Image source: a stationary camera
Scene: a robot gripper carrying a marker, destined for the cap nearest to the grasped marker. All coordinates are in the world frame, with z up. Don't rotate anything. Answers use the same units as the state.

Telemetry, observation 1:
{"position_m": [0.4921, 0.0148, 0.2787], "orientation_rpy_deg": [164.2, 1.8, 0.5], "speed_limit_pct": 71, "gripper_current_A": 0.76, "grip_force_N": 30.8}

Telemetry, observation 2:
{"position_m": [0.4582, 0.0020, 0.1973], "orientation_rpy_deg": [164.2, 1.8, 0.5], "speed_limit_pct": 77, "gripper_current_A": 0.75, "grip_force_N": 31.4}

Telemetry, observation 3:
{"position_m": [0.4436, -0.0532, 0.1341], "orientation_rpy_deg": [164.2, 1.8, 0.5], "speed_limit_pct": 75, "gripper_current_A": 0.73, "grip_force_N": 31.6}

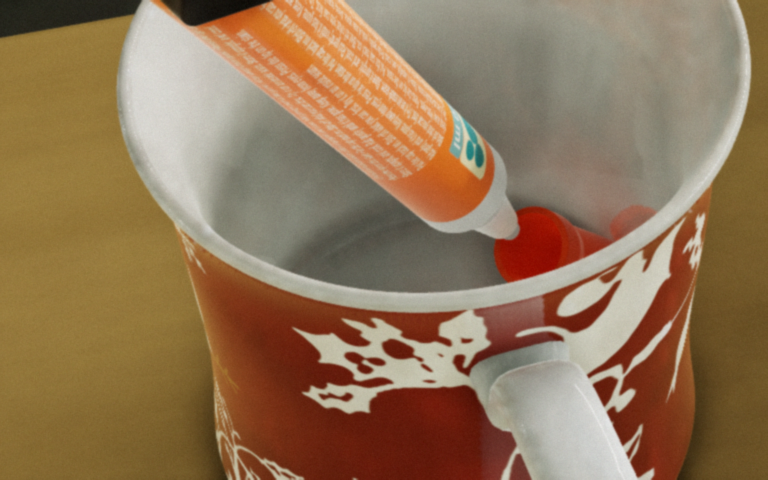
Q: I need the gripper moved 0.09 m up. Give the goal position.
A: [0.4436, -0.0532, 0.2241]

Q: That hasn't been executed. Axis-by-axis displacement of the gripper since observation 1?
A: [-0.0485, -0.0680, -0.1446]

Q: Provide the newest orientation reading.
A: [164.2, 1.8, 0.5]
